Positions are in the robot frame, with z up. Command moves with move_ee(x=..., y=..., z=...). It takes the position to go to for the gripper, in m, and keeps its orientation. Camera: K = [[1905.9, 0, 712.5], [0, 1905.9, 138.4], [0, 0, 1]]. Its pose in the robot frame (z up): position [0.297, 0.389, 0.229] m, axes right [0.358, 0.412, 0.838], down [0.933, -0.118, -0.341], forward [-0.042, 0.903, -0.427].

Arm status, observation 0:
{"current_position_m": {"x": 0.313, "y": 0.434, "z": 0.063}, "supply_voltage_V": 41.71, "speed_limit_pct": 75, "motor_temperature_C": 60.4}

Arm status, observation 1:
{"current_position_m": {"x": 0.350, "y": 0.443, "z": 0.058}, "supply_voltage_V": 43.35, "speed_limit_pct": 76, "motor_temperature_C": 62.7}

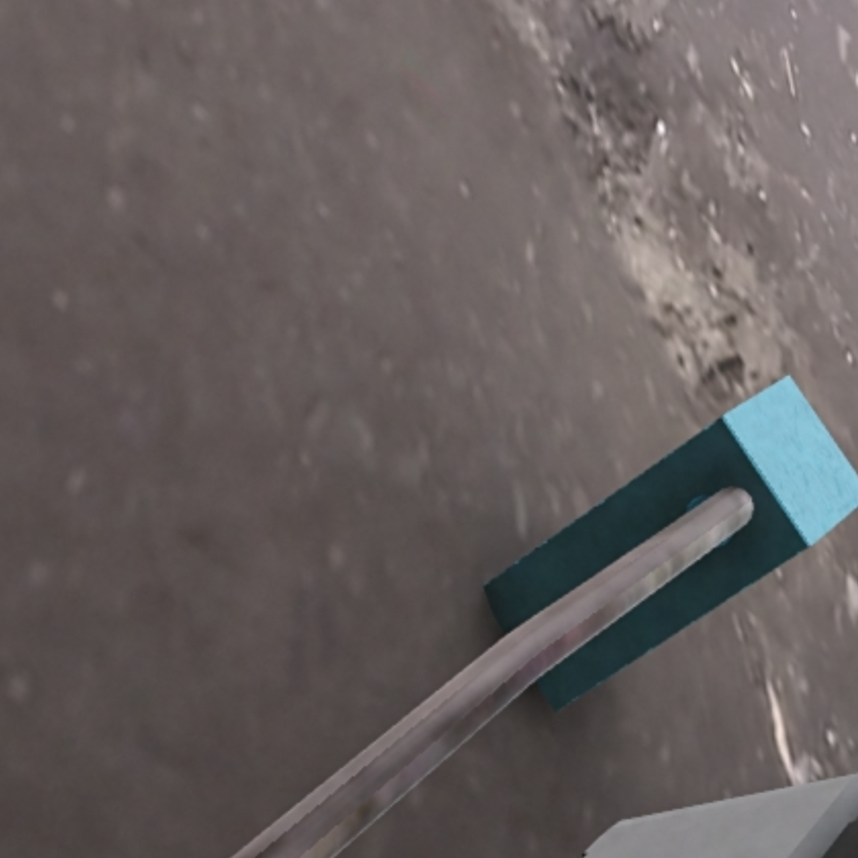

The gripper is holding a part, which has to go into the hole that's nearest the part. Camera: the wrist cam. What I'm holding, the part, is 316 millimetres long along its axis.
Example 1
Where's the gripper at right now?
{"x": 0.350, "y": 0.443, "z": 0.058}

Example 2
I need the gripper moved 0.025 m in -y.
move_ee(x=0.350, y=0.418, z=0.058)

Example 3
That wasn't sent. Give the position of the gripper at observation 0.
{"x": 0.313, "y": 0.434, "z": 0.063}
